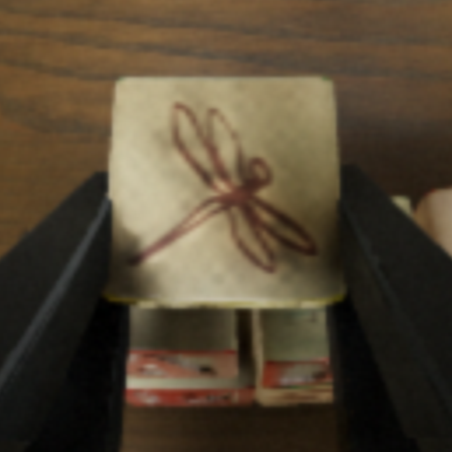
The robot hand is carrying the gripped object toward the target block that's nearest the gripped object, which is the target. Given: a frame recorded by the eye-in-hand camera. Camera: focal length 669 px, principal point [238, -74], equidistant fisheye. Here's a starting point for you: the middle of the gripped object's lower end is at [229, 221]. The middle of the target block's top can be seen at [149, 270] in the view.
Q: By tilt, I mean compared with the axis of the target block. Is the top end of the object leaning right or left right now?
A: Left
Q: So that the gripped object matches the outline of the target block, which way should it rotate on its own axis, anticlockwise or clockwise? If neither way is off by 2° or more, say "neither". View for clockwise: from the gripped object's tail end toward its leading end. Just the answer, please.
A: neither
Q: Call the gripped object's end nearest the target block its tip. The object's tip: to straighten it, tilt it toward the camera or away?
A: Toward, by 13°.
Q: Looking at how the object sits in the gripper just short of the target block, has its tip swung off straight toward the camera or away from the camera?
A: Its tip has swung 13° away from the camera.
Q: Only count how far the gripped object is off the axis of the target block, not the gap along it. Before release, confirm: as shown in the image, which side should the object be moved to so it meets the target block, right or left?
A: Left
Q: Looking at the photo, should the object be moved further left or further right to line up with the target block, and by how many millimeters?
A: Further left, 15 mm
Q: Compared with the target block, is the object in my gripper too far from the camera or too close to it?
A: It's too far from the camera.
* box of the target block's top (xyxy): [61, 193, 233, 353]
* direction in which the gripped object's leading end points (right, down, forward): [0.01, 0.56, 0.83]
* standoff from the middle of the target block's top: 10 mm
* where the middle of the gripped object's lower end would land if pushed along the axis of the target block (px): [230, 241]
